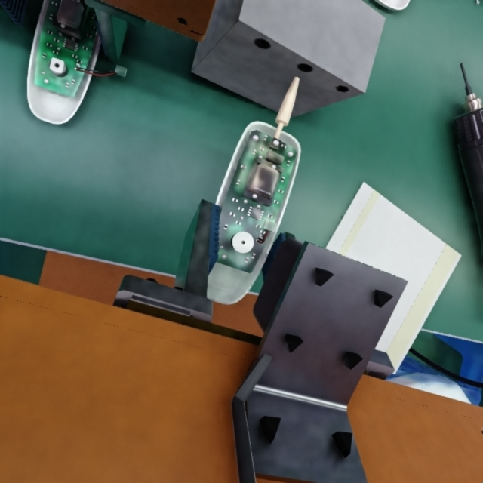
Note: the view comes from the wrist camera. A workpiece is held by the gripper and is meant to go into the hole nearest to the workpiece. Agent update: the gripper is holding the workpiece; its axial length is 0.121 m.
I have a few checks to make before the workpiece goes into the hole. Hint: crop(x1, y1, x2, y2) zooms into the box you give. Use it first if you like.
crop(250, 10, 360, 120)
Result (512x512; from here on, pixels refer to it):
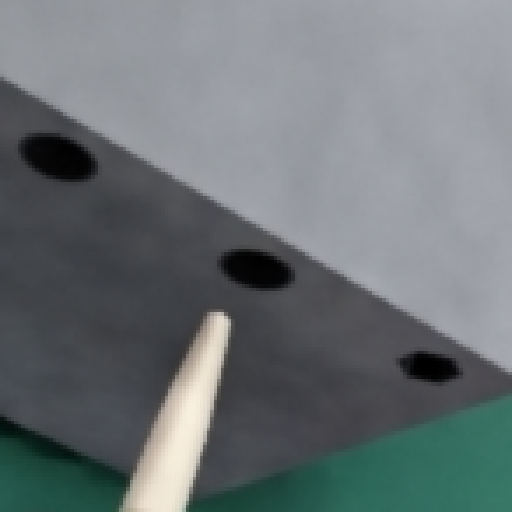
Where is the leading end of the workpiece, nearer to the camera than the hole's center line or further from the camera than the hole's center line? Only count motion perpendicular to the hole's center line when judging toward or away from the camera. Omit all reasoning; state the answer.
nearer
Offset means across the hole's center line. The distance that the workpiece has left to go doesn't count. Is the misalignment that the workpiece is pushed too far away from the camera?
No
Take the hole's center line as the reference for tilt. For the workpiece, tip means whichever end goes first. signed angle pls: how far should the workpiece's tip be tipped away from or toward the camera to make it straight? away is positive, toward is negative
-5°
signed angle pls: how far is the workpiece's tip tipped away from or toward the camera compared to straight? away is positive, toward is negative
+5°
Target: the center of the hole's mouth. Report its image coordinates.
(256, 270)
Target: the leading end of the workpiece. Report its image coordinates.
(218, 319)
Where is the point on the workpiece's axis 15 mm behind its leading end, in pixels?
(175, 445)
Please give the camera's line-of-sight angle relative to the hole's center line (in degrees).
63
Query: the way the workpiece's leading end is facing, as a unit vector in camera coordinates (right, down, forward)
[0.33, -0.94, 0.04]
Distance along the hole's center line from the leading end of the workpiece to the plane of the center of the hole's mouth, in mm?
9.1 mm
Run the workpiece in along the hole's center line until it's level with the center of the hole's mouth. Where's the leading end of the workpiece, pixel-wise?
(240, 238)
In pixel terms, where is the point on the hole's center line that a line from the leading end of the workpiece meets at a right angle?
(235, 348)
